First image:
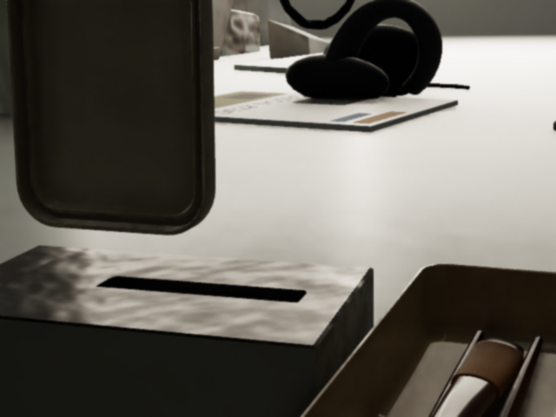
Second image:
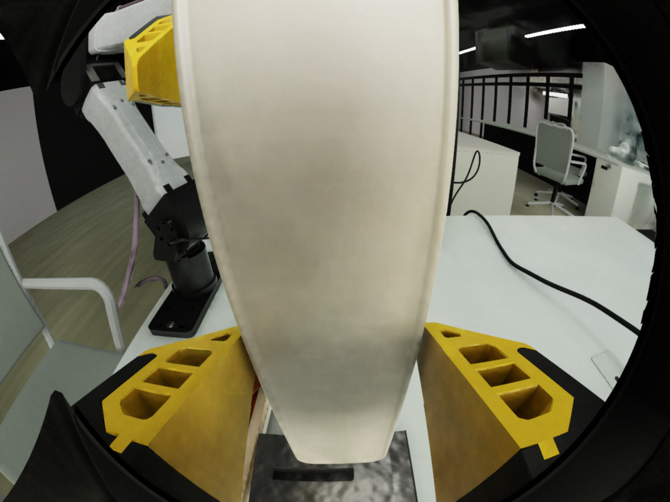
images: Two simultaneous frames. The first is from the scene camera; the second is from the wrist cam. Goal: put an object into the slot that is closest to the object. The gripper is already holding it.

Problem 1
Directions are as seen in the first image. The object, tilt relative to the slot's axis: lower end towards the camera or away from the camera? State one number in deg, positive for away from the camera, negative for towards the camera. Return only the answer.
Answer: -3

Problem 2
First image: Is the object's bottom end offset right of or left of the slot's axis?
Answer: left

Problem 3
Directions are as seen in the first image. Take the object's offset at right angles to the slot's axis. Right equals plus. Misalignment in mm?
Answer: -20.9 mm

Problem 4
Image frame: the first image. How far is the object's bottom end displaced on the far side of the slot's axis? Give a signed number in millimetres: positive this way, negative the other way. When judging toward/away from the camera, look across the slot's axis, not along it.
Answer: 3.4

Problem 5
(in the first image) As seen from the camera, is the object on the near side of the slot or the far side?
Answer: far
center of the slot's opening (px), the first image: [200, 288]
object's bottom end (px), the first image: [116, 229]
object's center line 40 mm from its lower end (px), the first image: [111, 75]
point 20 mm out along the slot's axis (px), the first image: [197, 215]
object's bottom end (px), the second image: [341, 459]
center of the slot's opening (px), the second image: [311, 474]
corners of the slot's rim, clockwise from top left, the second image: [270, 466], [353, 467], [354, 480], [268, 479]
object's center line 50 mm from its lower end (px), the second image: [338, 431]
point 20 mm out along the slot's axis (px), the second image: [308, 465]
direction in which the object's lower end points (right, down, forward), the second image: [0.04, 0.84, 0.54]
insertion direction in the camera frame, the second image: [0.04, 0.87, 0.48]
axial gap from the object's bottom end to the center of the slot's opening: 16.6 mm
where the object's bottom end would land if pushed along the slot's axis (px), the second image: [341, 466]
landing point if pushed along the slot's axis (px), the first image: [120, 289]
